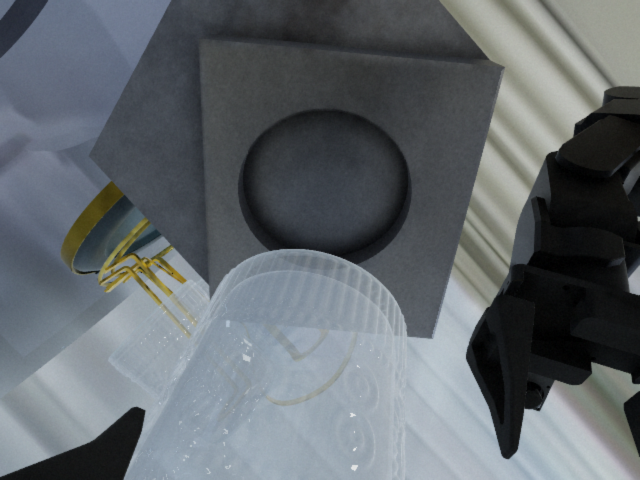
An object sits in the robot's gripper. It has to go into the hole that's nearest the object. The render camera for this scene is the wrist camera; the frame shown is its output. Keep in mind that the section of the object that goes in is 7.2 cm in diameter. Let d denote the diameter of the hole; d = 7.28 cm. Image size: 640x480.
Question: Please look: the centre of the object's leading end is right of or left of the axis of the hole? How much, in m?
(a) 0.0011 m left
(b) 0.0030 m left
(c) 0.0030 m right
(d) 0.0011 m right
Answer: a

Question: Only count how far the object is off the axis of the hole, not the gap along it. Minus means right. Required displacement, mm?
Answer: -1.1 mm

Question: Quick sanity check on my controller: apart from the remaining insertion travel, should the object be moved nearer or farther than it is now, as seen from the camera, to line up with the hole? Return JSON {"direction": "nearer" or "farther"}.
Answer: {"direction": "nearer"}

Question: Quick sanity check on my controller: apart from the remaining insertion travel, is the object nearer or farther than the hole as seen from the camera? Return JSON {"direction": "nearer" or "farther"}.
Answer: {"direction": "farther"}

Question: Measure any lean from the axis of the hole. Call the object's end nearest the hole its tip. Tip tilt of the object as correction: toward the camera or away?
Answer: As correction, the tip should be tilted 12.4° away from the camera.
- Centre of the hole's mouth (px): [324, 196]
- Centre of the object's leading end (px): [312, 312]
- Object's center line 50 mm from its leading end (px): [277, 439]
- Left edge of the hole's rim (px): [237, 189]
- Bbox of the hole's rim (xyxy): [238, 108, 411, 269]
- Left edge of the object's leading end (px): [228, 296]
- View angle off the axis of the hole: 23.4°
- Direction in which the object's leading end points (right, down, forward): [0.19, -0.64, 0.74]
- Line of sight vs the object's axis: 50.9°
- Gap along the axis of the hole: 0.0385 m
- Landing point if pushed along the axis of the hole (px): [316, 259]
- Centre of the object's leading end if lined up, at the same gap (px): [320, 240]
